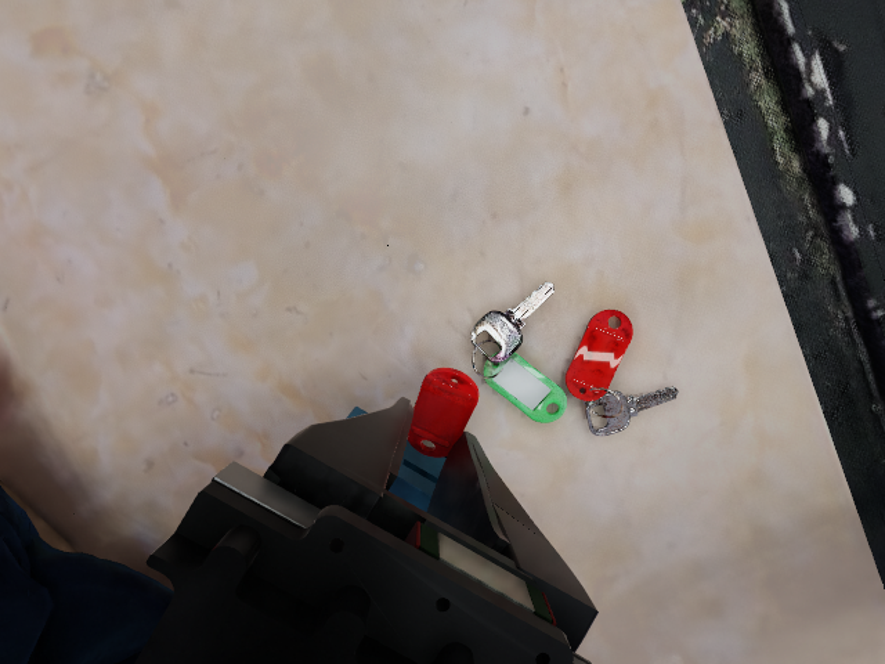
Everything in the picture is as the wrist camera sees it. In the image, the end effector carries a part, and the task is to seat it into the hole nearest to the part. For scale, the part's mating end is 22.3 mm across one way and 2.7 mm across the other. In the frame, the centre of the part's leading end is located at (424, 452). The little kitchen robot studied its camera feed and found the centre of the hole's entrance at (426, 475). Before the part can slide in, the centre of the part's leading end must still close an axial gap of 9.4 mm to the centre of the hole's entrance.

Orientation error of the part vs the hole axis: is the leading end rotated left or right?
right
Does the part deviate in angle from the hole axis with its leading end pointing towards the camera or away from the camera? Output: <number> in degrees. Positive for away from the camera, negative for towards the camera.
19
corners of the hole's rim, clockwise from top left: (404, 458), (450, 485), (449, 491), (402, 464)
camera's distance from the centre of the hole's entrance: 18.4 cm
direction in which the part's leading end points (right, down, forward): [-0.27, 0.77, 0.58]
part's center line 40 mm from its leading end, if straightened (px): (471, 380)
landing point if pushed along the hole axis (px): (414, 468)
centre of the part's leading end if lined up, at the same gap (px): (436, 459)
